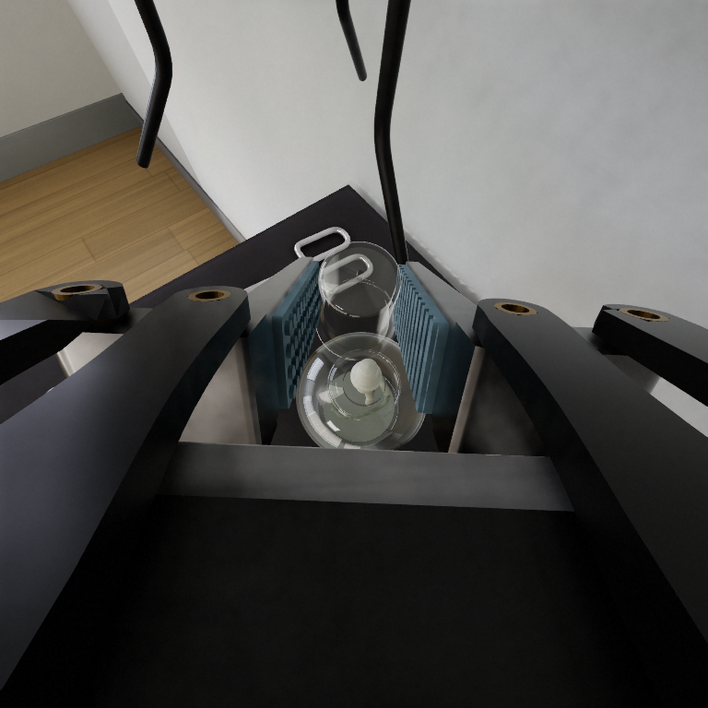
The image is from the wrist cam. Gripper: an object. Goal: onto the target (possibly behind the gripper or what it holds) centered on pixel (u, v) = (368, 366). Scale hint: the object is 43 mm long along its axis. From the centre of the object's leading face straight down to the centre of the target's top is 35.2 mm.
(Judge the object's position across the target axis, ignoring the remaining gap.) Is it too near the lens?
No
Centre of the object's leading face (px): (356, 320)
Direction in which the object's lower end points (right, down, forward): [-0.01, 0.19, 0.98]
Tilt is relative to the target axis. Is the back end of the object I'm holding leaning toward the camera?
Yes.
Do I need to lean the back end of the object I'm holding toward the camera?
No.
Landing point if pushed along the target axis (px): (354, 350)
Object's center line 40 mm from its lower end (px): (359, 277)
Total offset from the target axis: 12 mm
